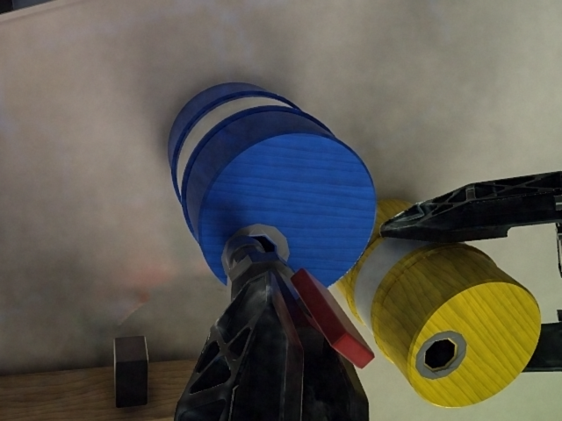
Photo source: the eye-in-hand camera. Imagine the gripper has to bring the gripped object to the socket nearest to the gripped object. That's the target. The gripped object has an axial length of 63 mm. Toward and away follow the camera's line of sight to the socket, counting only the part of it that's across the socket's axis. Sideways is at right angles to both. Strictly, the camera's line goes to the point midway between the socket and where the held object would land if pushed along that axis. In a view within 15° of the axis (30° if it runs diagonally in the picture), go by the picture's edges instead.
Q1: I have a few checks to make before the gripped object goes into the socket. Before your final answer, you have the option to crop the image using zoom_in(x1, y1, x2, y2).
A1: zoom_in(150, 160, 300, 310)
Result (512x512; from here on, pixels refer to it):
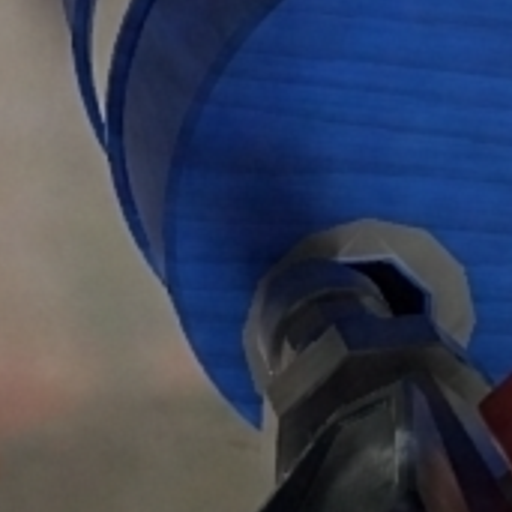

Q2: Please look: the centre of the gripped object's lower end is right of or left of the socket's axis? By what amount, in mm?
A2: left, 2.9 mm

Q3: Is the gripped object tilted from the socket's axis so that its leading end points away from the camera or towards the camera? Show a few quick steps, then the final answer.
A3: If it were straight, the gripped object would be seen about 28° from end-on
It's seen about 34° from end-on
Its back end leans 34 - 28 = 6° away from the camera, so its leading end points towards the camera
So: towards

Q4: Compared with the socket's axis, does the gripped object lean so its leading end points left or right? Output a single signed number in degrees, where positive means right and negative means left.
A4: -1

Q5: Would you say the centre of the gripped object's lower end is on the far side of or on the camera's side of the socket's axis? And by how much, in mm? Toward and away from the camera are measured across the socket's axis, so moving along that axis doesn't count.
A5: camera's side, 6.3 mm

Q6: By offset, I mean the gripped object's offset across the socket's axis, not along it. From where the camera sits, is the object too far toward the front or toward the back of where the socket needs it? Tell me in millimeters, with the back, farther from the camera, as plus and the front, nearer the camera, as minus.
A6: -6.3 mm
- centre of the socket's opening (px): (360, 329)
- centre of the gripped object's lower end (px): (309, 302)
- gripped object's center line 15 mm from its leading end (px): (357, 389)
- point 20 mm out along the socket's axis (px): (417, 430)
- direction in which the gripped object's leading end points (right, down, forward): [-0.33, -0.44, 0.84]
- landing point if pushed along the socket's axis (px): (304, 292)
